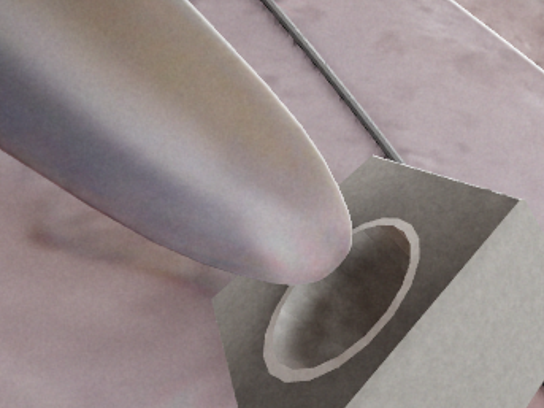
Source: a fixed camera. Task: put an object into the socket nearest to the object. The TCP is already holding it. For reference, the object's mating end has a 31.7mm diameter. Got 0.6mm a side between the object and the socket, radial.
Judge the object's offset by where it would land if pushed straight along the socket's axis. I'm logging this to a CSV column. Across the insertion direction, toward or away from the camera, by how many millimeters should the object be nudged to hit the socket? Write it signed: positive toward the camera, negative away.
9
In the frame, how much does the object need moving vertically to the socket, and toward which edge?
3 mm, toward the bottom edge
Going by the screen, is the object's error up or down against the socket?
The error is up on the screen.
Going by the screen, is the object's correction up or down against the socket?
The correction is down on the screen.
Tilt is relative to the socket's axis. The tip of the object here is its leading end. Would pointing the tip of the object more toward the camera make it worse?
Yes
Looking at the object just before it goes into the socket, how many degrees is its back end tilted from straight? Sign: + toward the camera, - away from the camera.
-7°
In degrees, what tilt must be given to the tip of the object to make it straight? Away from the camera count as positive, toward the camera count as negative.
+7°
